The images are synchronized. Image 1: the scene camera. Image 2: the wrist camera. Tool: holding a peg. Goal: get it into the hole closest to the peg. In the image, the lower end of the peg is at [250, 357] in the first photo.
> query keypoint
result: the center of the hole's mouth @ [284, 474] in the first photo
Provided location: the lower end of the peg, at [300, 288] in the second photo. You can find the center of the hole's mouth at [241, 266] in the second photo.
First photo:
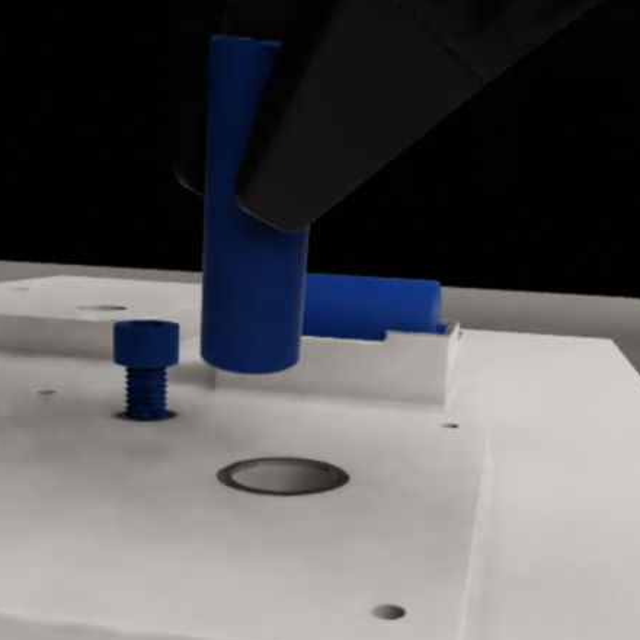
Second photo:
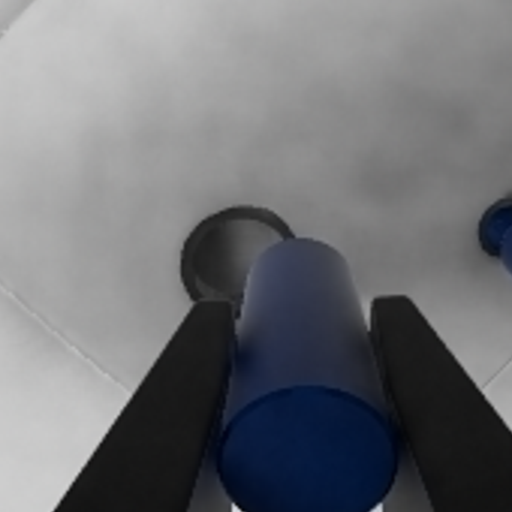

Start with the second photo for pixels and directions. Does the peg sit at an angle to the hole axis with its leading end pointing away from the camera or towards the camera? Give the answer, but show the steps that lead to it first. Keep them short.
If it were straight, the peg would be seen about 26° from end-on
It's seen about 19° from end-on
Its back end leans 26 - 19 = 7° towards the camera, so its leading end points away from the camera
Final answer: away
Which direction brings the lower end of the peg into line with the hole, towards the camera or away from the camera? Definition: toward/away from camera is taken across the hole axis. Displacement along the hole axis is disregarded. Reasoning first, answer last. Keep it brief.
The second photo: leading end at [300, 288], hole at [241, 266]
The first photo: leading end at [250, 357], hole at [284, 474]
Let g be the gap along the axis, d the offset away from the second photo's camera, and s the offset to the right in the second photo
s ≈ 7.3 mm
In the second photo it looks 5.9 mm out along the axis: 0.38 g + 0.92 d - 0.07 s = 5.9
In the first photo it looks 19.0 mm out along the axis: 0.96 g + 0.23 d + 0.18 s = 19.0
Solving: g = 18.6 mm, d = -0.7 mm
Final answer: away
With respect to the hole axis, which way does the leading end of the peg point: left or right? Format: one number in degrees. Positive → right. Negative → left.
8
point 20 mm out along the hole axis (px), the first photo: [288, 354]
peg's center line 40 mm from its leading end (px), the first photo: [263, 105]
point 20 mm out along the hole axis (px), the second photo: [257, 315]
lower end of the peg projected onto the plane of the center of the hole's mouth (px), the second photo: [280, 246]
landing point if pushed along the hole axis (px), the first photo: [247, 467]
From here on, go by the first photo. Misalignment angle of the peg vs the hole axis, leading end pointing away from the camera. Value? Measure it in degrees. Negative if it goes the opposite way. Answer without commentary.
11
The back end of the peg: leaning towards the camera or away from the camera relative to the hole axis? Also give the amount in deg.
towards, 11 degrees
